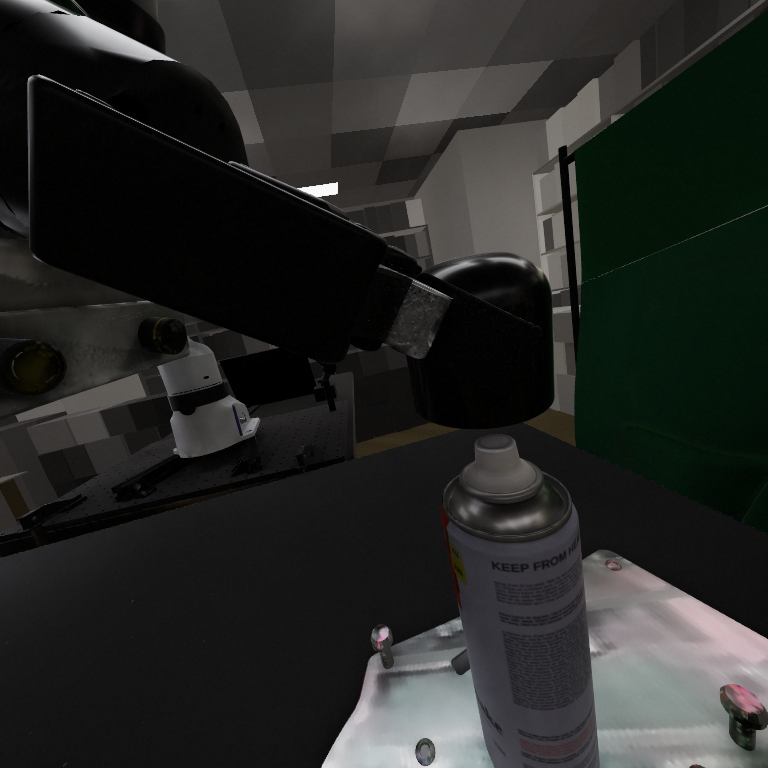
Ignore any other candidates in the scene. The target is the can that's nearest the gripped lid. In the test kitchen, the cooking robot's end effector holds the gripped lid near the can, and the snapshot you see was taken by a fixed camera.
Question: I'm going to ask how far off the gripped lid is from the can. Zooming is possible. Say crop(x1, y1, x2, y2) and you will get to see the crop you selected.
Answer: crop(320, 230, 570, 480)
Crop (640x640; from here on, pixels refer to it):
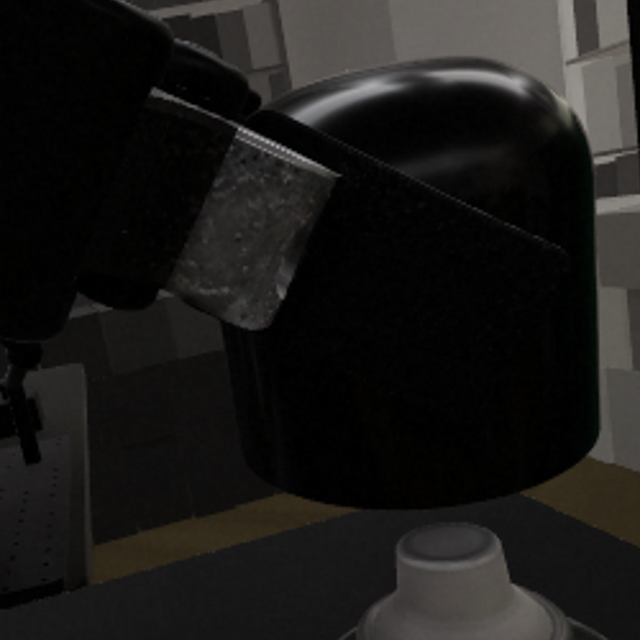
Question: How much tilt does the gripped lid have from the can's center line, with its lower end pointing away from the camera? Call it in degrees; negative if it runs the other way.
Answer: 8.0
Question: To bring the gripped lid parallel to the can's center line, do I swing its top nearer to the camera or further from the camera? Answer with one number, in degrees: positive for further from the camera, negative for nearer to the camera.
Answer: 8.0
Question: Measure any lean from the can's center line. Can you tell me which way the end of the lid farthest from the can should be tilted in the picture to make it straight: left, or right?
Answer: Left
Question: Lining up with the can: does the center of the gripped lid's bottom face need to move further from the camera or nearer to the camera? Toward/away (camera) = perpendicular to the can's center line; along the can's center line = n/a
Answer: nearer
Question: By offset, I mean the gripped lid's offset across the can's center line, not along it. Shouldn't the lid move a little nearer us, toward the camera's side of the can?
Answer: Yes
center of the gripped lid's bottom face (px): (407, 423)
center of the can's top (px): (446, 540)
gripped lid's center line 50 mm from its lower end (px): (375, 90)
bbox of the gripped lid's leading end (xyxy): [240, 362, 600, 511]
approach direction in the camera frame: [0.21, 0.96, 0.20]
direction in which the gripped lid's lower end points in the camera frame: [0.19, 0.92, 0.35]
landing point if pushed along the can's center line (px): (423, 529)
